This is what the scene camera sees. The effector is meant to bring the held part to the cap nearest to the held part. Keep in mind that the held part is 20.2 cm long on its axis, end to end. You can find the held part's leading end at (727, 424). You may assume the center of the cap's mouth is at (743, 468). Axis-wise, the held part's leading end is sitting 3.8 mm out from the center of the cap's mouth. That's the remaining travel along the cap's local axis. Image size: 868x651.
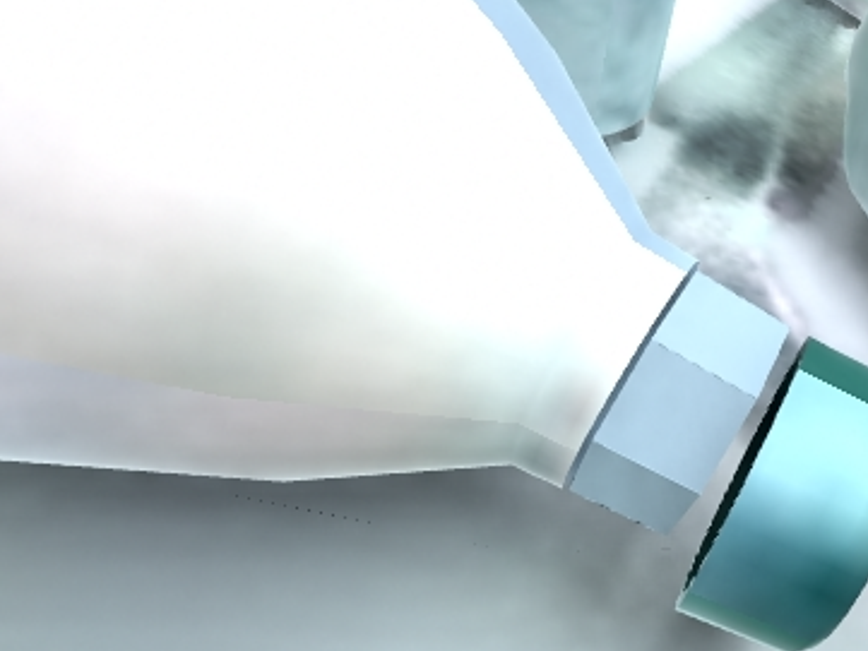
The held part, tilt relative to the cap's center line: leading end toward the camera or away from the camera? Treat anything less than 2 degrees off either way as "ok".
Away
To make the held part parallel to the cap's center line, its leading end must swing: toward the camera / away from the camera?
Toward
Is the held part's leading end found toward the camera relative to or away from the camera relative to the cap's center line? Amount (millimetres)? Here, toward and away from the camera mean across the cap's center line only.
Hard to tell from this view: somewhere between 9.0 mm toward and 14.0 mm away. I'd look again from closer, or from another side.
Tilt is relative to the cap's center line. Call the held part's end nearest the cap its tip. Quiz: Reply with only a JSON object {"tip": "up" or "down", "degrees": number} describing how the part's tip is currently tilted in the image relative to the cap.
{"tip": "down", "degrees": 3}
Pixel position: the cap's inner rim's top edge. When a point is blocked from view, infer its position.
(800, 351)
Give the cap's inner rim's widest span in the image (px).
267 px
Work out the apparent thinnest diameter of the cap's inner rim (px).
12 px
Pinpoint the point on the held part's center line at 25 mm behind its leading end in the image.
(516, 309)
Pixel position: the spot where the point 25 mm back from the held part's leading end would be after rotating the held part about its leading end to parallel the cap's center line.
(515, 323)
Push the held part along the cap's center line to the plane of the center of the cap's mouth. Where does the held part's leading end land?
(757, 438)
